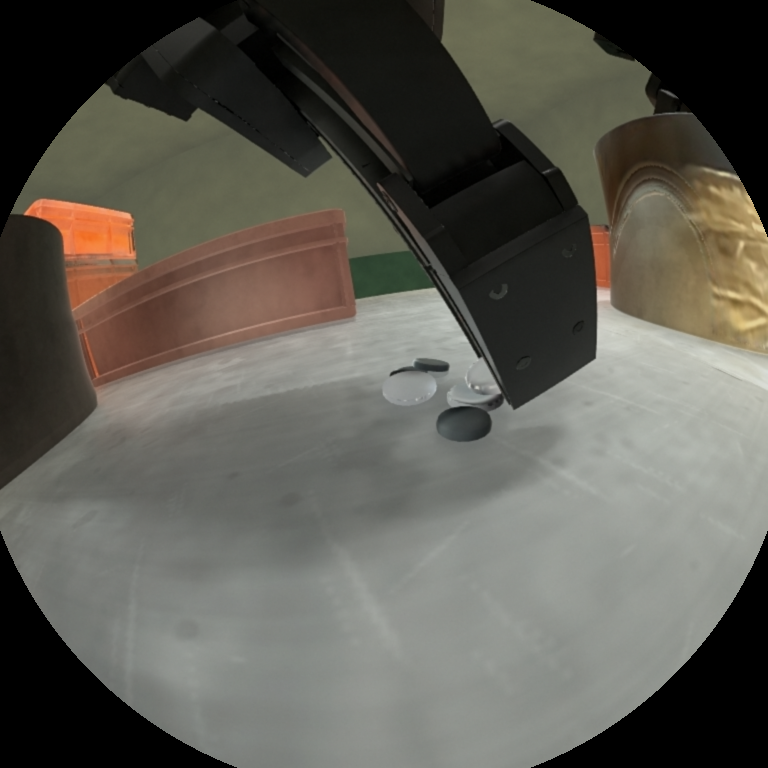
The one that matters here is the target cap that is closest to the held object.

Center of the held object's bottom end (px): (498, 373)
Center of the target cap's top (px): (475, 391)
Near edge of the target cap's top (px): (474, 405)
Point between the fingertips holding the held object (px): (530, 353)
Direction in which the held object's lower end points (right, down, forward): [0.47, 0.79, 0.39]
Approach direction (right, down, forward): [0.15, 0.92, 0.37]
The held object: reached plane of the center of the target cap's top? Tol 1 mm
No
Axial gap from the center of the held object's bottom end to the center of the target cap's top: 9.5 mm
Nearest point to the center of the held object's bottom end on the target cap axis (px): (475, 364)
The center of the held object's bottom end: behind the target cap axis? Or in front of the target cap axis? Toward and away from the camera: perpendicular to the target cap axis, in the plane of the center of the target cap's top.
In front
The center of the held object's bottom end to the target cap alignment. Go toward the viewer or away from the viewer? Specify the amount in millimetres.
8.6 mm away
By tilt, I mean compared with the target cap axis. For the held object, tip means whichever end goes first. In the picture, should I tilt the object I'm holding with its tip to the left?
Yes
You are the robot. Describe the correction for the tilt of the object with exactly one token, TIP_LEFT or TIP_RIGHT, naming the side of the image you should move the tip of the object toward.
TIP_LEFT
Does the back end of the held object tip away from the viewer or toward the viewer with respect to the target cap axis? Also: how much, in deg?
10.1° toward
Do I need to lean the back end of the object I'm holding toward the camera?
No.
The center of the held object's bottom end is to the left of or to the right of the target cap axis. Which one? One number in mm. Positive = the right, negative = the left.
+7.2
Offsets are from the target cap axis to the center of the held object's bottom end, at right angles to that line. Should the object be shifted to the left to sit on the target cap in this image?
Yes
